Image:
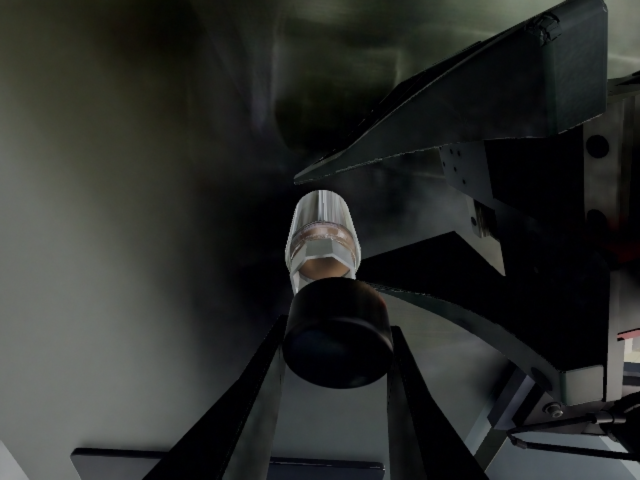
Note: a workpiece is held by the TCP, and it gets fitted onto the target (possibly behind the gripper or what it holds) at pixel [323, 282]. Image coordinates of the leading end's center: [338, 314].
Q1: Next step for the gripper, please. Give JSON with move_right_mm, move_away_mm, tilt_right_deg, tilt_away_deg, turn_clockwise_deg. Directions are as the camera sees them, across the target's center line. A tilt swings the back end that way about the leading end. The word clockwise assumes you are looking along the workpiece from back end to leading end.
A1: {"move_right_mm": -5.4, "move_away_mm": -0.3, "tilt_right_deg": 5, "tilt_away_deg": -6, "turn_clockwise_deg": 0}

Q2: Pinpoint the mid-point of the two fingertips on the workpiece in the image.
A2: [337, 348]

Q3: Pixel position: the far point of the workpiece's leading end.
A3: [340, 345]

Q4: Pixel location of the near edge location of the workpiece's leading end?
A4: [336, 276]

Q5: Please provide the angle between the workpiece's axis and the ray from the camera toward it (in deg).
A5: 47

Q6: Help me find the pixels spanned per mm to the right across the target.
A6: 2.2

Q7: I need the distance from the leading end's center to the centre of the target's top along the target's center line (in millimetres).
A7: 21.1

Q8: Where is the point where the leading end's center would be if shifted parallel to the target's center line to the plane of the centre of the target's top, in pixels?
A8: [335, 282]

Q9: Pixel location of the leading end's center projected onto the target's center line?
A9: [324, 314]

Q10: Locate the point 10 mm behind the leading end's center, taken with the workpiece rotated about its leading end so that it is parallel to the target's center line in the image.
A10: [340, 333]
